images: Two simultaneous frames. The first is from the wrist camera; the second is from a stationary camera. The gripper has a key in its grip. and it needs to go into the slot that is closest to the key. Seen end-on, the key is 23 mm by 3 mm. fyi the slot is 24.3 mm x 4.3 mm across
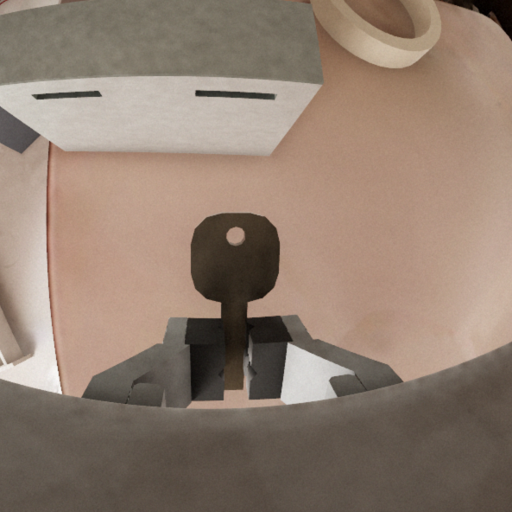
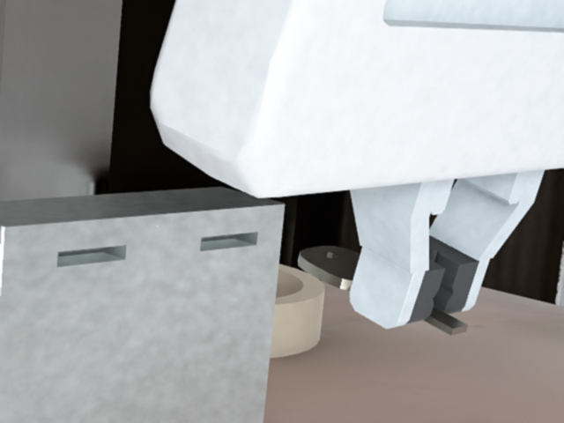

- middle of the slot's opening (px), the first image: (236, 94)
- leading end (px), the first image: (235, 212)
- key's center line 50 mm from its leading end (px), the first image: (231, 378)
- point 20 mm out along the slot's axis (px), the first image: (235, 160)
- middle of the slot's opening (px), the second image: (229, 241)
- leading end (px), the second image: (313, 251)
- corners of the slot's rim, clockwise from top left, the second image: (201, 237), (257, 231), (256, 245), (199, 251)
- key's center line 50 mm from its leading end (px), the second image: (448, 323)
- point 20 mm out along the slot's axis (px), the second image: (276, 255)
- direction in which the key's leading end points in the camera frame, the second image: [-0.71, -0.37, 0.60]
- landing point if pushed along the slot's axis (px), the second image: (230, 227)
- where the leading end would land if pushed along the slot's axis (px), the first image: (236, 88)

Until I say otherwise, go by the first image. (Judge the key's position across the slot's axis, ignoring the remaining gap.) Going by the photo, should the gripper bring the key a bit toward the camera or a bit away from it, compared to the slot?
A bit away from the camera, 4.3 mm.

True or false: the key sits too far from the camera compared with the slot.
False

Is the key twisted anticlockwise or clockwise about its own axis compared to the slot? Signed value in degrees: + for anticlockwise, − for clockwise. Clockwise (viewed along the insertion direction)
1

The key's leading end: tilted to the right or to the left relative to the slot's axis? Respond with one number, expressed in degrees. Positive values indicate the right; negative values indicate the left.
-1

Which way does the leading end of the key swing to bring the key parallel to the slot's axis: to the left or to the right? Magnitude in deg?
right, 1 degree

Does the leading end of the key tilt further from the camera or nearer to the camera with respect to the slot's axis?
nearer

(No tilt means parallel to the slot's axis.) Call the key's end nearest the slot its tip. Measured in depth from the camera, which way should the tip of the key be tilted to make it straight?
Away from the camera

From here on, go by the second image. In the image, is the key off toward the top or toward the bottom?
Top

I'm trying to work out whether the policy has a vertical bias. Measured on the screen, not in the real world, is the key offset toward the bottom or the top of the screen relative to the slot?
Top
